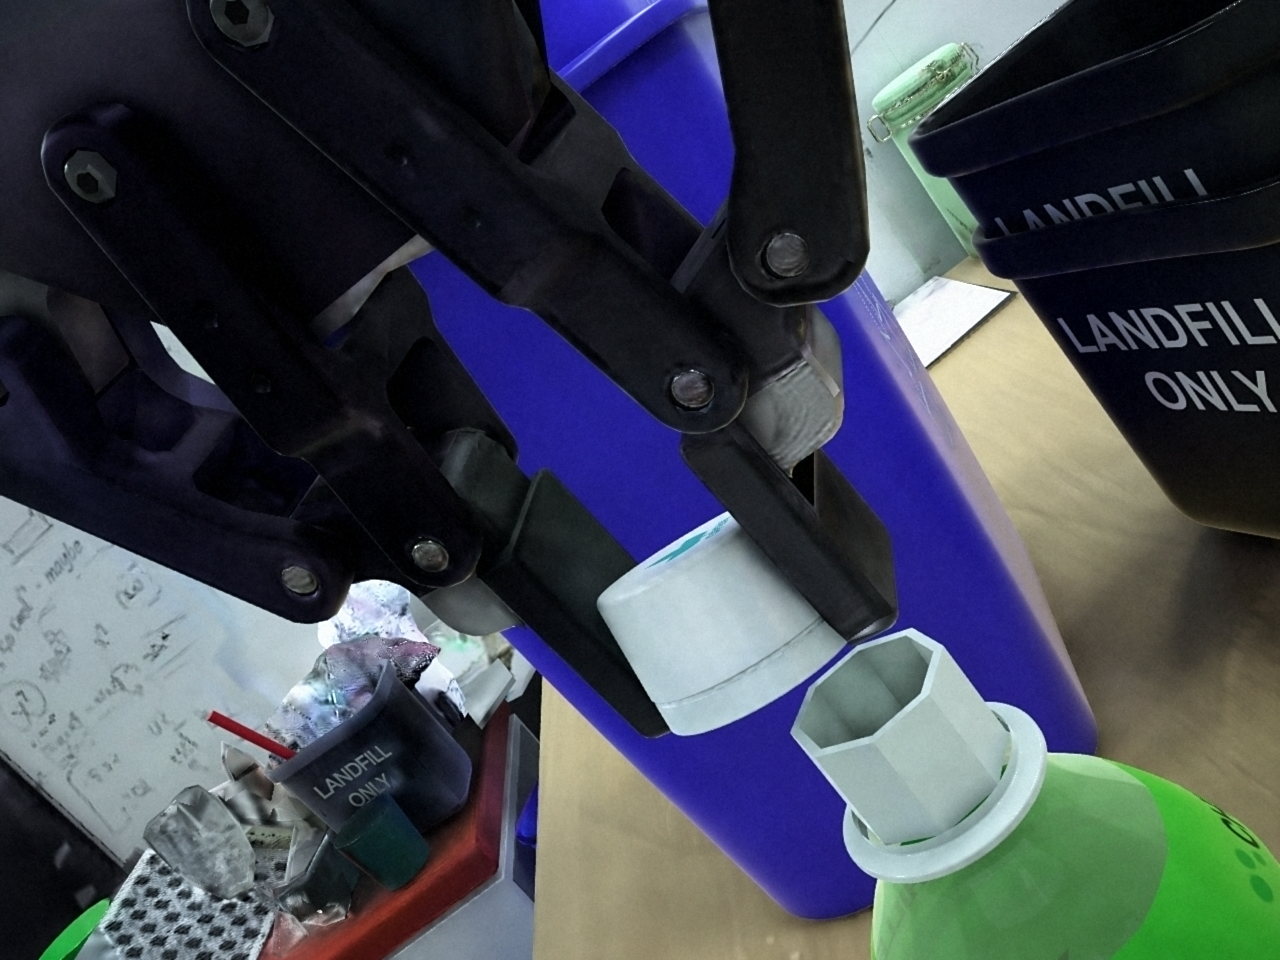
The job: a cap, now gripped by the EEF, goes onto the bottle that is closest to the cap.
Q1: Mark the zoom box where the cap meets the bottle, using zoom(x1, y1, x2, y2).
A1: zoom(530, 470, 1020, 960)
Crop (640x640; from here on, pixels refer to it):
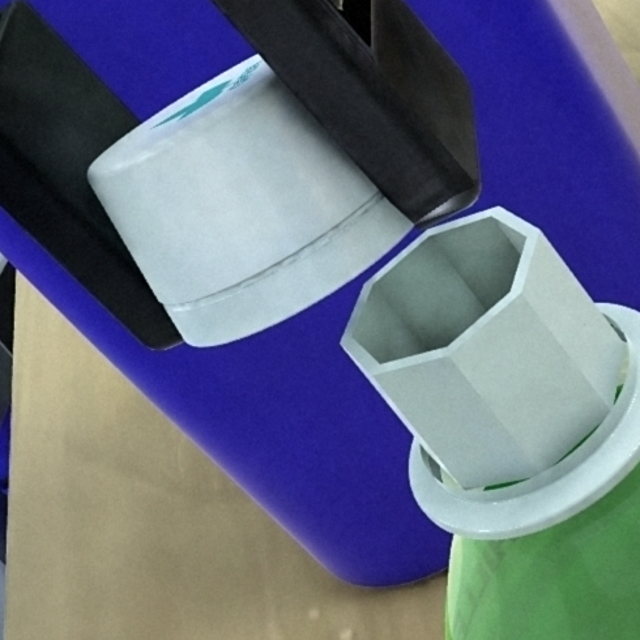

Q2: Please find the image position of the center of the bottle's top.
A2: (438, 287)

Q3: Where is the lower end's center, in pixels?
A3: (306, 267)

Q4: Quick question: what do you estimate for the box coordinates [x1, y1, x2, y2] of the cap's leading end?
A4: [185, 191, 430, 348]

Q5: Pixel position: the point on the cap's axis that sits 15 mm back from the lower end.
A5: (232, 145)

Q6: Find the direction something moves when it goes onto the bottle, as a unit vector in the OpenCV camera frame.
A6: [0.60, 0.76, 0.24]

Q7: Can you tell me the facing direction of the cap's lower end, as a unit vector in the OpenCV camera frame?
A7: [0.52, 0.85, 0.03]

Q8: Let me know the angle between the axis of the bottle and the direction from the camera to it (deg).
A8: 61

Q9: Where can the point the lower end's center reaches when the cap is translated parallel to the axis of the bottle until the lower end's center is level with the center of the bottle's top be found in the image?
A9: (363, 338)

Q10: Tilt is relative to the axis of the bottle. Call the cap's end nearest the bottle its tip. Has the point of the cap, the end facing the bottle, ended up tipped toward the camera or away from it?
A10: Toward the camera

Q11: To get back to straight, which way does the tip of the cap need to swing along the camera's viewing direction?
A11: Away from the camera

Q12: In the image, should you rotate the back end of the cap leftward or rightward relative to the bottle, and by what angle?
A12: Leftward, 7°

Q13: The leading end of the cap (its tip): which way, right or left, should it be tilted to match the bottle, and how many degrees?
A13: Right, 7°
